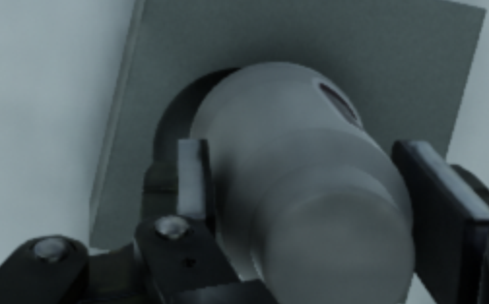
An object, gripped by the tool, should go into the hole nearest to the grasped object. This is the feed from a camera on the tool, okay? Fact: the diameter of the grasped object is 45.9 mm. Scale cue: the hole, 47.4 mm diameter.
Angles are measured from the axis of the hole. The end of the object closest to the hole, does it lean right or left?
It leans right.
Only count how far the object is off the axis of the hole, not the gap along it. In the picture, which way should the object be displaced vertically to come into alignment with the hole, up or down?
Down
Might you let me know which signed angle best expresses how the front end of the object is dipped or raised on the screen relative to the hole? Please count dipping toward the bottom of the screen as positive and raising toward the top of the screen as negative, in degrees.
+2°
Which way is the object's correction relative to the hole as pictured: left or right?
Left
